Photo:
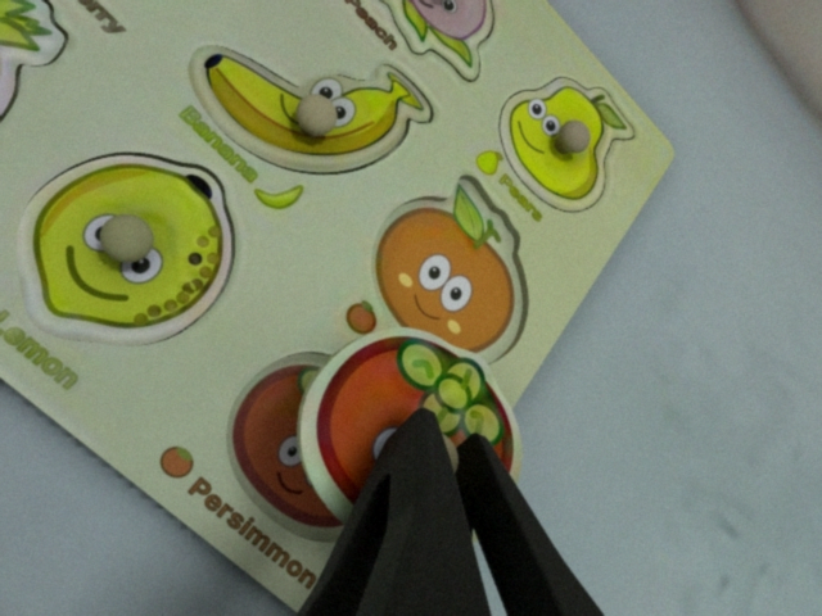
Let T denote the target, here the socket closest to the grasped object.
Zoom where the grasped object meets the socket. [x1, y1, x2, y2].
[40, 116, 540, 616]
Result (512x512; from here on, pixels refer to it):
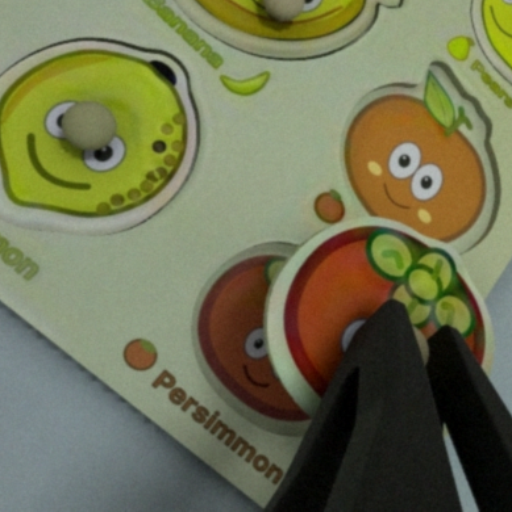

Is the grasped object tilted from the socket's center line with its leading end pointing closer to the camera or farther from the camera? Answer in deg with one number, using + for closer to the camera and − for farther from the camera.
-3

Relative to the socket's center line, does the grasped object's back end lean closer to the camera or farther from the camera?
closer

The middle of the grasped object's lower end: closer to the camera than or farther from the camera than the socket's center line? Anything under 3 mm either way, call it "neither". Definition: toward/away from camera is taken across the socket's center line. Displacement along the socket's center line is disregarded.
farther

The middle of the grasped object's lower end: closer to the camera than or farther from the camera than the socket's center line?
farther

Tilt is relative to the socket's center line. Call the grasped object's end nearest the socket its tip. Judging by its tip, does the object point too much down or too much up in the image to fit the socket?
up

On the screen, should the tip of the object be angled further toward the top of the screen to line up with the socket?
No

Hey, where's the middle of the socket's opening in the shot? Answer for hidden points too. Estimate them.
[292, 337]

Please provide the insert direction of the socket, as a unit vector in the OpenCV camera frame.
[-0.42, 0.20, 0.89]

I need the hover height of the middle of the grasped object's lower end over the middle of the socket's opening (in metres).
0.0395

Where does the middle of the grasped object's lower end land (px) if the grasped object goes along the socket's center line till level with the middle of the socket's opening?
[322, 331]

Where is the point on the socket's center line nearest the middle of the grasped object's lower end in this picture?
[346, 338]
